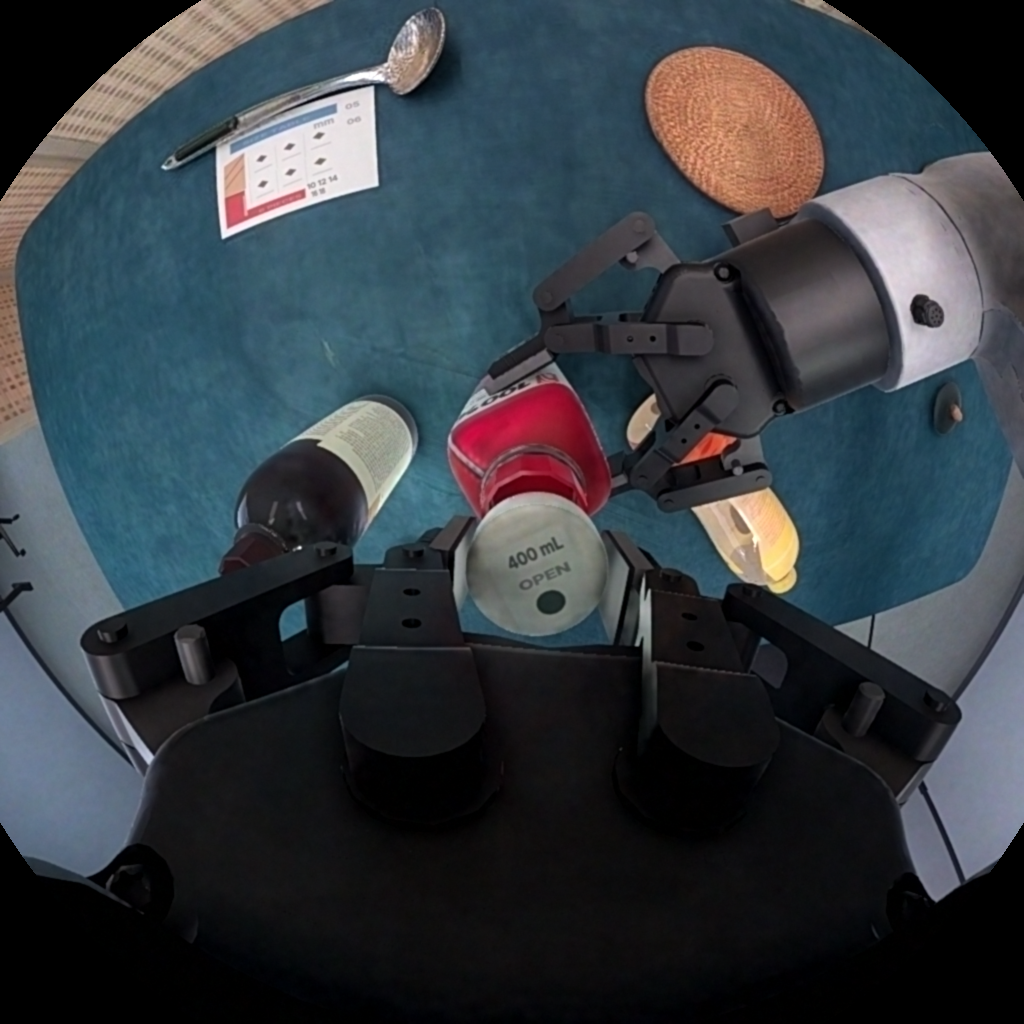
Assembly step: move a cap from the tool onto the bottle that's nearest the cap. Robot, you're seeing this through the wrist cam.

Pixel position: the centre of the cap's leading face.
[536, 554]

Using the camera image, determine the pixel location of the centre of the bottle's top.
[534, 520]

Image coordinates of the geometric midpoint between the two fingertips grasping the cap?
[536, 559]

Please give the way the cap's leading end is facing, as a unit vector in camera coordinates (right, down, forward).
[0.05, -0.22, 0.97]

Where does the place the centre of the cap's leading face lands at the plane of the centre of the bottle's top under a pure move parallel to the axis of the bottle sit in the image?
[535, 542]

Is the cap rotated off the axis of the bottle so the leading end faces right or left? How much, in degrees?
0 degrees

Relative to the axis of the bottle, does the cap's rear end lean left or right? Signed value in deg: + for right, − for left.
0

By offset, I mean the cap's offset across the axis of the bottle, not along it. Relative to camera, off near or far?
Far

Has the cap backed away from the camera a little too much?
Yes

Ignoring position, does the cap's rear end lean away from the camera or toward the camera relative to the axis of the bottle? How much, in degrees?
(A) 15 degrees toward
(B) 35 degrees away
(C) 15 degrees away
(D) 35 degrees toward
A

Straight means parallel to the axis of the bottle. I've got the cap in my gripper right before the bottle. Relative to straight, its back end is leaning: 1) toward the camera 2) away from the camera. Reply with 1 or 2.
1
